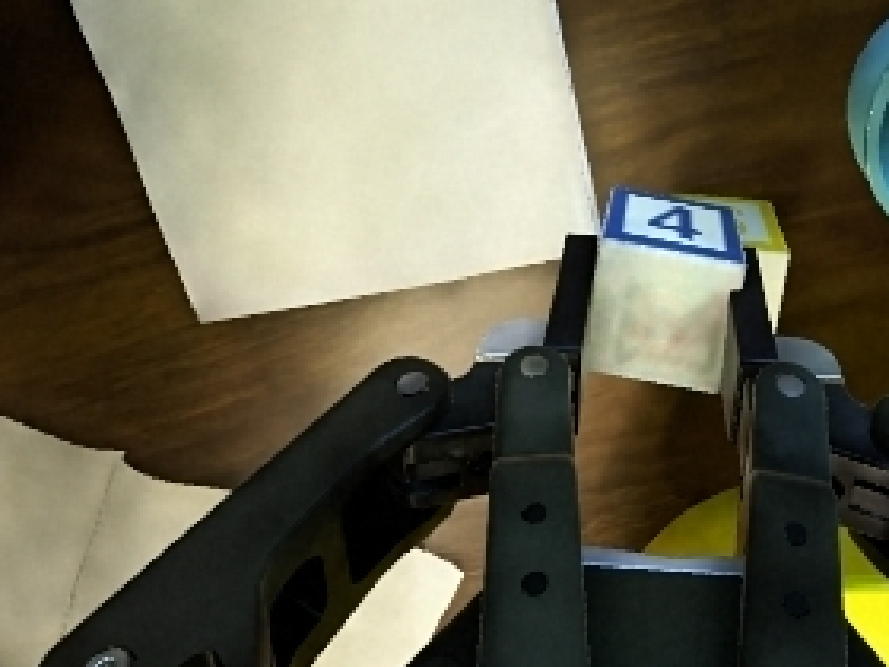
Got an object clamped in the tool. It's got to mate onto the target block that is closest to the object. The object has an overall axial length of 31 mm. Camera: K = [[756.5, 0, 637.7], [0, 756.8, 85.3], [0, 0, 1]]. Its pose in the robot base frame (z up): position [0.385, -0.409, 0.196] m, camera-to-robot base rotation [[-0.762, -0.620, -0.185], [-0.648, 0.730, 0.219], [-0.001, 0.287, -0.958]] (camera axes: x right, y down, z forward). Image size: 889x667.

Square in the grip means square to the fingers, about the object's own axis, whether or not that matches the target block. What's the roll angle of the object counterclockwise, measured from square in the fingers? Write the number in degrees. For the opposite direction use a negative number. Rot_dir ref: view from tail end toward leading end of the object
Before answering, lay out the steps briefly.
Across its leading end, its midline runs from (601, 243) to (723, 264)
Square in the fingers, that would run from (601, 249) to (724, 258)
So it's rolled about 6° clockwise
Answer: -6
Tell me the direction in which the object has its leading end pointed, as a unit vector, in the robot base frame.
[-0.07, 0.04, -1.00]
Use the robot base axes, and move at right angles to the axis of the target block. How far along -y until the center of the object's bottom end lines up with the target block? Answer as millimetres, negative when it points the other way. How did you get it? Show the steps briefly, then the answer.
Move right ≈ 13.4 mm, along [-0.67, -0.74, 0.00]
Move to the far side ≈ 16.3 mm, along [-0.74, 0.67, 0.00]
y: 13.4 × -0.74 + 16.3 × 0.67 = 1.0 mm
Answer: -1.0
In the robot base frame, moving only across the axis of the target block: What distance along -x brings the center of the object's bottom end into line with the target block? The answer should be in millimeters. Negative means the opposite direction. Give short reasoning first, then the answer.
Move right ≈ 13.4 mm, along [-0.67, -0.74, 0.00]
Move to the far side ≈ 16.3 mm, along [-0.74, 0.67, 0.00]
x: 13.4 × -0.67 + 16.3 × -0.74 = -21.0 mm
Answer: 21.0
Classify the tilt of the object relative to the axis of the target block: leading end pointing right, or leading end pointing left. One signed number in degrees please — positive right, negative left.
1
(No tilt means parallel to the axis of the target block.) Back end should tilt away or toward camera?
away
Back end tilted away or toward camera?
toward
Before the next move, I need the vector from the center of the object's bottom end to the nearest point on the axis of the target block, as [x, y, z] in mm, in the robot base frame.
[-21.1, 0.9, 0.0]
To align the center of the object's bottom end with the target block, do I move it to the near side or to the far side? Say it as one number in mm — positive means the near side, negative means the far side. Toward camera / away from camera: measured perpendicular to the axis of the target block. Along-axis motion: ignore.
-16.3
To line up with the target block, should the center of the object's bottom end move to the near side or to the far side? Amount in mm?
Far side, 16.3 mm
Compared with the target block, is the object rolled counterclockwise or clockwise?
Clockwise
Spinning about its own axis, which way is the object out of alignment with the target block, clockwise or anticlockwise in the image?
It's out clockwise.
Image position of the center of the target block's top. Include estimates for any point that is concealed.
(723, 300)
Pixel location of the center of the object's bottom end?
(662, 253)
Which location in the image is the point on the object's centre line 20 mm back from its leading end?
(662, 293)
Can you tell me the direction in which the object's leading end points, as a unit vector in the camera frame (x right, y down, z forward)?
[0.03, -0.21, 0.98]
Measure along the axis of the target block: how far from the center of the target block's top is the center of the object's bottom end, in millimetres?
2.3 mm
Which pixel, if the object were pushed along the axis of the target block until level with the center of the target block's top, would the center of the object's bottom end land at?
(662, 248)
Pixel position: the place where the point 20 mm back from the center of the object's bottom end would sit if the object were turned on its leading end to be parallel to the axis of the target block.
(665, 299)
